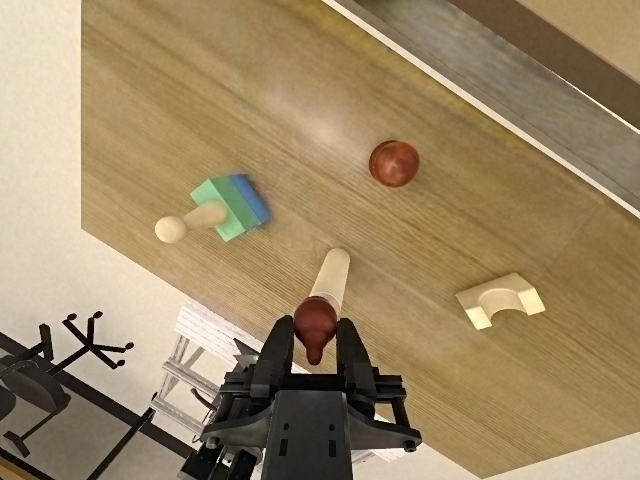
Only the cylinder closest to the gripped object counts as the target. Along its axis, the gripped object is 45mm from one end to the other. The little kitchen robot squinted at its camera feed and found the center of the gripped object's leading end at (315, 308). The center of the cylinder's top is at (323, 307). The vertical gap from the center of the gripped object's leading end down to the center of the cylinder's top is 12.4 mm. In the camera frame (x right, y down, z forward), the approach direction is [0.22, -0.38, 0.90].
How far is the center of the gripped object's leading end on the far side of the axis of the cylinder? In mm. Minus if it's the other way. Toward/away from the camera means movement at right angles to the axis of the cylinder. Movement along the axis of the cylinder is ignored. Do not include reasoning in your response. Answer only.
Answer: -6.7

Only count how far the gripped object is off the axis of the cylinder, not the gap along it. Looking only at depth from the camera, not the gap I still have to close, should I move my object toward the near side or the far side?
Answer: Toward the far side.

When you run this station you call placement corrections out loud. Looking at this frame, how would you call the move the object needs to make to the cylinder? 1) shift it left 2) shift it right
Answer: 2

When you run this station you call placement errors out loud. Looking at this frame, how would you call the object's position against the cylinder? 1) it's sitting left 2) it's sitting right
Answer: 1

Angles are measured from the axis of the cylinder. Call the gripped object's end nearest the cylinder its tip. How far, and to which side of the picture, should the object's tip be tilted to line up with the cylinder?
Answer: 12.3° to the right

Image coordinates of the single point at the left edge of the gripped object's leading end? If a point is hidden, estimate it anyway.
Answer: (299, 305)

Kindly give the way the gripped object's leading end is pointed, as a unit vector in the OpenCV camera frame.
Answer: [0.00, -0.39, 0.92]

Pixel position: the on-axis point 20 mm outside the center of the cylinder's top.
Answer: (318, 324)

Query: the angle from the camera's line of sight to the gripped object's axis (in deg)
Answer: 41.4 degrees

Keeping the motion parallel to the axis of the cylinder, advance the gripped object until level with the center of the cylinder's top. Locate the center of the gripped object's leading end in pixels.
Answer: (319, 298)

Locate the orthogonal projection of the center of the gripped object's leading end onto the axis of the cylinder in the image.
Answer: (320, 317)

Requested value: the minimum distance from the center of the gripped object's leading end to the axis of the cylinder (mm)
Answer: 8.7 mm
